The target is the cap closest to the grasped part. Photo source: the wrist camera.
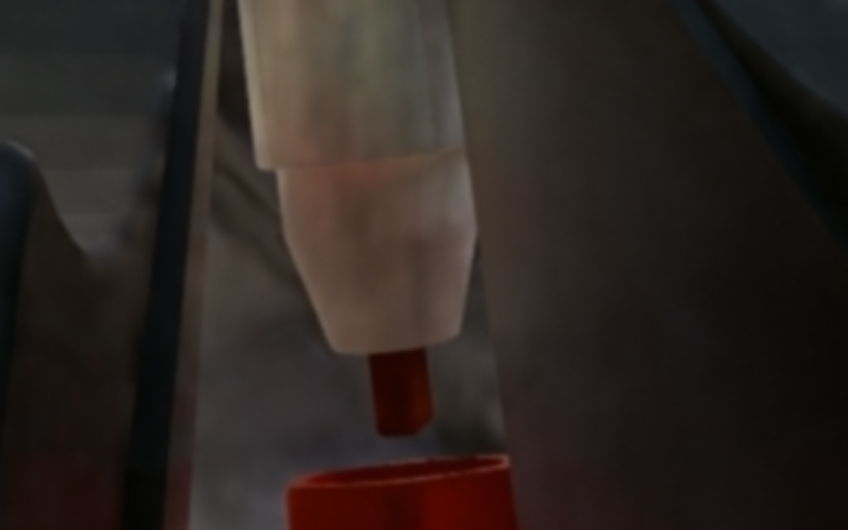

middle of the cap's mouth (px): (405, 471)
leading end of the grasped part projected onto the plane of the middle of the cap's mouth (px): (410, 472)
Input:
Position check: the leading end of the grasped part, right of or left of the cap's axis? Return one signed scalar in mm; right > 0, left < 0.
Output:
0.4
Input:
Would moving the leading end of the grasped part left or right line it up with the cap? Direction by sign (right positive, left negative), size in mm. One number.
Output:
-0.4
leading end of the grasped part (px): (406, 430)
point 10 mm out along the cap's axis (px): (391, 323)
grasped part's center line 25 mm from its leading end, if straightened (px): (371, 71)
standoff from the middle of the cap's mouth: 2.8 mm
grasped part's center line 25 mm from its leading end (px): (363, 69)
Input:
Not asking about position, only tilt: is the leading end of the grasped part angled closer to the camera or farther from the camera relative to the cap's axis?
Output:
farther
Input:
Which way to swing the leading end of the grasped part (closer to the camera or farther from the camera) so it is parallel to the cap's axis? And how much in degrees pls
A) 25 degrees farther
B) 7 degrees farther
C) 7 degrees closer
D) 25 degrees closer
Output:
C
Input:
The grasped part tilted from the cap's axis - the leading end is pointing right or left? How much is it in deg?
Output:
right, 1 degree
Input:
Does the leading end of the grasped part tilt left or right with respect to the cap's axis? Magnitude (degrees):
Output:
right, 1 degree
